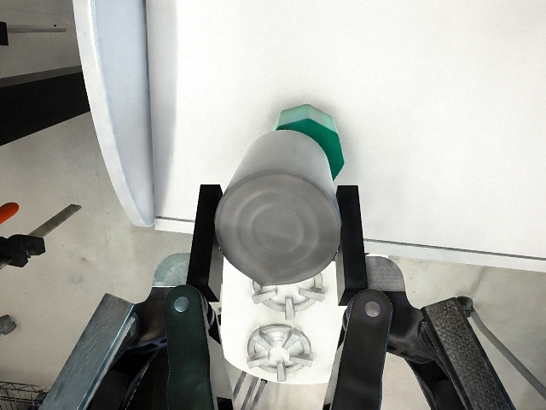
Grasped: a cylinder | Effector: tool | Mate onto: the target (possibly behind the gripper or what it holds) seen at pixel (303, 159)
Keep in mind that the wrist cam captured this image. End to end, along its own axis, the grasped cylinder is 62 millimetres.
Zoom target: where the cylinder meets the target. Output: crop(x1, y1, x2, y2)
crop(170, 50, 380, 260)
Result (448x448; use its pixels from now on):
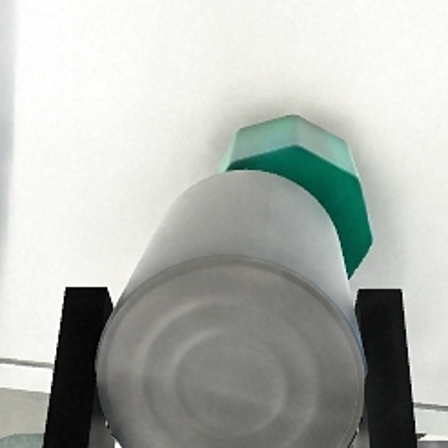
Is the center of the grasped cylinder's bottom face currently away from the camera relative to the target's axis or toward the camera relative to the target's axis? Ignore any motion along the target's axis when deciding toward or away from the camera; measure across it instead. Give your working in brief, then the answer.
Leading end at (246, 263), target at (285, 234)
Gap along the axis ≈ 8.9 mm
Pushed straight on, it lands at (247, 250)
Its miss has a component of 18.3 px away from the camera
Scale that way ≈ 4.06 px/mm
Offset = 18.3 / 4.06 = 4.5 mm
=> Away
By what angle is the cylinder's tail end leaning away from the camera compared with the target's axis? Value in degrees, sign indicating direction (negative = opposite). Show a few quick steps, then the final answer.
Leading end at (246, 263)
50 mm back along its center line: (233, 357)
If it were straight, that would be at (234, 364)
The difference has a component of 7.5 px toward the camera
At about 5.23 px/mm, that's 7.5 / 5.23 = 1.4 mm
Its tail end leans asin(1.4 / 50) = 2° that way, so its leading end points away from the camera
=> -2
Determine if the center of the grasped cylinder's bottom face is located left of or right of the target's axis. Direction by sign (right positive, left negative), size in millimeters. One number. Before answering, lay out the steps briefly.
Leading end at (246, 263), target at (285, 234)
Gap along the axis ≈ 8.9 mm
Pushed straight on, it lands at (247, 250)
Its miss has a component of 37.3 px left
Scale that way ≈ 4.25 px/mm
Offset = 37.3 / 4.25 = 8.8 mm
=> -8.8
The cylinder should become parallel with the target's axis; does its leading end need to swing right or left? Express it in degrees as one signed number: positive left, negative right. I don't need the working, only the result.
0
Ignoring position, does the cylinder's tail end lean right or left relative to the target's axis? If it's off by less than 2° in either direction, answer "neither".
neither
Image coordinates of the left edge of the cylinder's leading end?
(151, 259)
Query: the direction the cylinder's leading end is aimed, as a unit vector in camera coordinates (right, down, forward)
[0.07, -0.39, 0.92]
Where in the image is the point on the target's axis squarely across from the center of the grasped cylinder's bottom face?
(285, 246)
